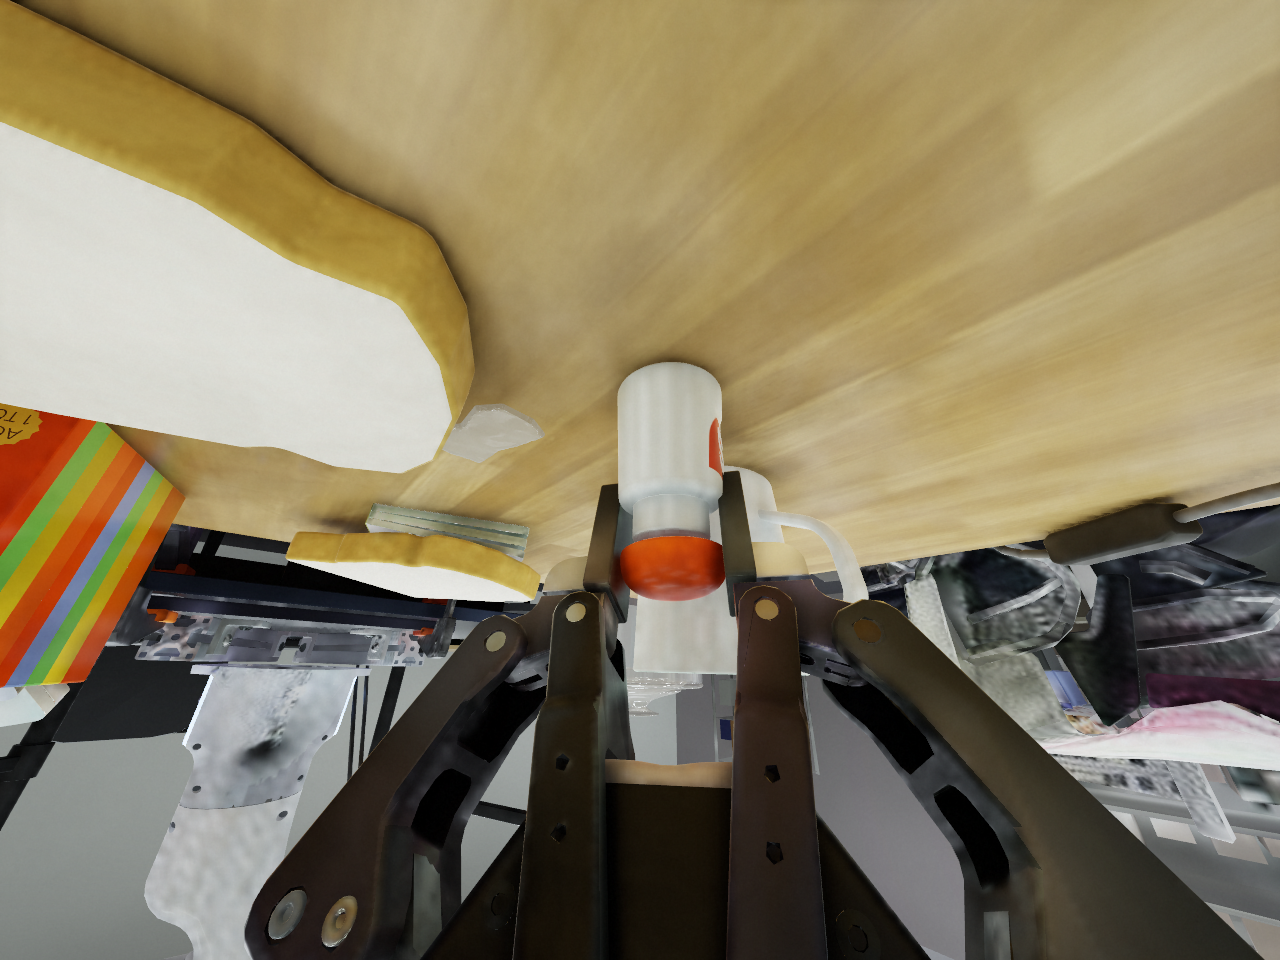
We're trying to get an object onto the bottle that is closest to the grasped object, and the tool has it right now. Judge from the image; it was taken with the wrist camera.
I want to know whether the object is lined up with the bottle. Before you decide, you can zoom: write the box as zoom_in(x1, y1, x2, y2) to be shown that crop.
zoom_in(550, 470, 730, 650)
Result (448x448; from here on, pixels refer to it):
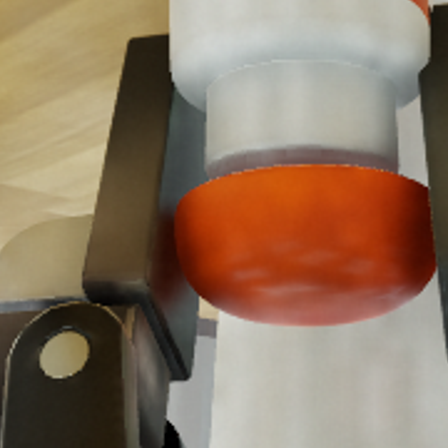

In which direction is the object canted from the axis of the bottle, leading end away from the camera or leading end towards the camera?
away

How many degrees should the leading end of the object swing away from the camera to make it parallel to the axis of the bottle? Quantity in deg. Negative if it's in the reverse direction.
-3

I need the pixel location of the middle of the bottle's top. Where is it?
(301,177)

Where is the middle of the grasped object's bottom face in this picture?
(306,208)

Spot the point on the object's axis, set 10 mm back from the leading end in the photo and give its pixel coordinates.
(310,297)

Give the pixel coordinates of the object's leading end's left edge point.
(176,211)

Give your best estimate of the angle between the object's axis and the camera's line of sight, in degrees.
72

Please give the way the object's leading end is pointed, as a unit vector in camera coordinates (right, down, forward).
[0.00, -0.88, 0.48]

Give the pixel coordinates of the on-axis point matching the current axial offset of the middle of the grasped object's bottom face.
(302,204)

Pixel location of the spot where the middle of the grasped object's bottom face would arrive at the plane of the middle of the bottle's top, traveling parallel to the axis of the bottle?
(305,181)
